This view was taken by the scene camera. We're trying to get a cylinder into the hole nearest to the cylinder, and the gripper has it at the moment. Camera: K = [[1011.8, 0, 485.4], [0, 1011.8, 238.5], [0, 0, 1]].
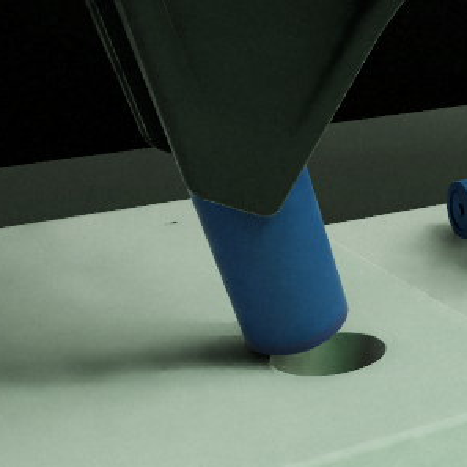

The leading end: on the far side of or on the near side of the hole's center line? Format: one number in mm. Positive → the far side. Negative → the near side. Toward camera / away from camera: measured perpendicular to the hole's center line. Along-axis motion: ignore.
3.3
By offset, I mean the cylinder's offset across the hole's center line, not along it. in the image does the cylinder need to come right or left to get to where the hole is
right
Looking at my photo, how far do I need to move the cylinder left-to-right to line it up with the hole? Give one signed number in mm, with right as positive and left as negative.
+4.1 mm
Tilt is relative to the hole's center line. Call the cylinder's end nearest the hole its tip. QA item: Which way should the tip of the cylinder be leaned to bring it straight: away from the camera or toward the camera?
The tip should be leaned 17° toward the camera.
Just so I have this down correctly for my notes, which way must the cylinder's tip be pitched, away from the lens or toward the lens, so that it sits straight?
Toward
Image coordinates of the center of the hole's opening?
(328, 352)
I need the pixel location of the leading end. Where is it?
(297, 322)
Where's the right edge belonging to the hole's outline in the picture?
(385, 345)
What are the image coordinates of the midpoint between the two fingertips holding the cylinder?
(206, 180)
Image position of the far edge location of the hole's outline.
(325, 332)
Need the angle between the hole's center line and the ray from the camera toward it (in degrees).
69°
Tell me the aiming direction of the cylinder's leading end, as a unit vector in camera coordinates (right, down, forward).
[0.16, 0.81, 0.56]
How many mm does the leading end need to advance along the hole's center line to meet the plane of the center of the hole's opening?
4.0 mm
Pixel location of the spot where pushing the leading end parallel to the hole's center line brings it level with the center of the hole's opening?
(299, 347)
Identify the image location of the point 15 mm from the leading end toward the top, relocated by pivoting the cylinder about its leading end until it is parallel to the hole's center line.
(287, 225)
